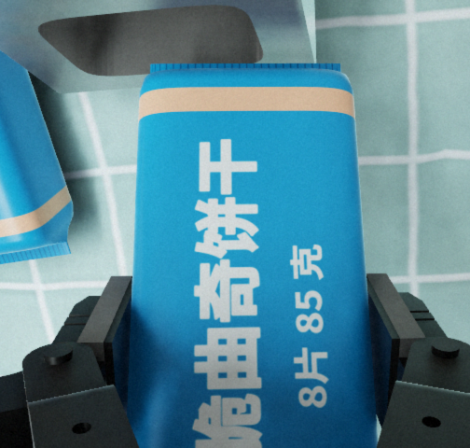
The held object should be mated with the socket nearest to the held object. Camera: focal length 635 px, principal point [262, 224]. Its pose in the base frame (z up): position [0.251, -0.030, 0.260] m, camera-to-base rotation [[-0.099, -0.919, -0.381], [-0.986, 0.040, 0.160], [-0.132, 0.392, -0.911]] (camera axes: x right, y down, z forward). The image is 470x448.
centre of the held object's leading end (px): [245, 64]
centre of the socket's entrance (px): [156, 44]
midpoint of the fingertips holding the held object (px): [249, 316]
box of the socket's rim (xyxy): [24, 0, 268, 78]
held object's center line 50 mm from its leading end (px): [248, 244]
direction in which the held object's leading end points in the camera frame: [-0.02, -0.96, 0.29]
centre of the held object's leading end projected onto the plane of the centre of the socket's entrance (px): [245, 49]
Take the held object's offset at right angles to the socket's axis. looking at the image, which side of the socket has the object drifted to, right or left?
right
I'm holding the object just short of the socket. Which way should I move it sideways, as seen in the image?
Left.
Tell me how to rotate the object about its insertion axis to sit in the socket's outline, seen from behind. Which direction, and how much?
Counterclockwise, 11 degrees
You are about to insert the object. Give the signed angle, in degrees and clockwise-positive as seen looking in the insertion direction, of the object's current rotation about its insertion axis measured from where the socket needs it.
+11°
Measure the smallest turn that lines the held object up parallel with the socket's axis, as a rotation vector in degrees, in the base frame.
[-1, -8, -1]
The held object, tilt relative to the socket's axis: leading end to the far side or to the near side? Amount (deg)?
far side, 8°
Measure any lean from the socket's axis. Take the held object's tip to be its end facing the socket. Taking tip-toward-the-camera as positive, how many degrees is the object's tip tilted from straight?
-8 degrees
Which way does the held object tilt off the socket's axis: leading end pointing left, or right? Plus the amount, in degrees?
0°
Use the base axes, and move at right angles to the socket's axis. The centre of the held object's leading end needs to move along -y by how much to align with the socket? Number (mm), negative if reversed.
-22.5
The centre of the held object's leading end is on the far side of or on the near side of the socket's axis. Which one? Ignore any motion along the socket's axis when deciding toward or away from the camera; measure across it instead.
far side
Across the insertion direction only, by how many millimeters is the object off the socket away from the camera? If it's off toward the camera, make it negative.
+1.3 mm
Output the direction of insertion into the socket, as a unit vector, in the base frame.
[0.85, 0.00, -0.52]
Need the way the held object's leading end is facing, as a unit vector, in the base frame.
[0.77, 0.03, -0.64]
